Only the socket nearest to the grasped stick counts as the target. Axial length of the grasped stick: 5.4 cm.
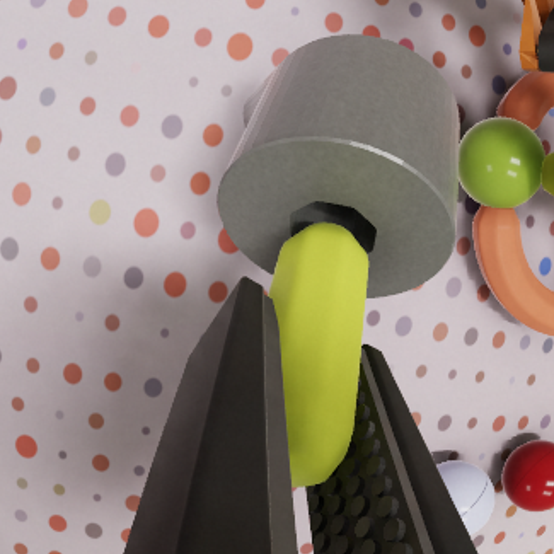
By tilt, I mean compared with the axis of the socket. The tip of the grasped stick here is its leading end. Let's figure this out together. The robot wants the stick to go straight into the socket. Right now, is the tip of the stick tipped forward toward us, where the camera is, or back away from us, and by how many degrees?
Back away from us, 13.3 degrees.
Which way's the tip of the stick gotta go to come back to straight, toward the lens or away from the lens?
Toward
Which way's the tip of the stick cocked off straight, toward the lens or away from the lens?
Away
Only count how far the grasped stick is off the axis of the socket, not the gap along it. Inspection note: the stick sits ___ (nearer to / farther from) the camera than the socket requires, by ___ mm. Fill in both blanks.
Farther from, 1.6 mm
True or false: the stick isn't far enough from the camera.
False
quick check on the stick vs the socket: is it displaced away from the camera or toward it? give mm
away from the camera, 1.6 mm
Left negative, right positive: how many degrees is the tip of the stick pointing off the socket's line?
-2.5°
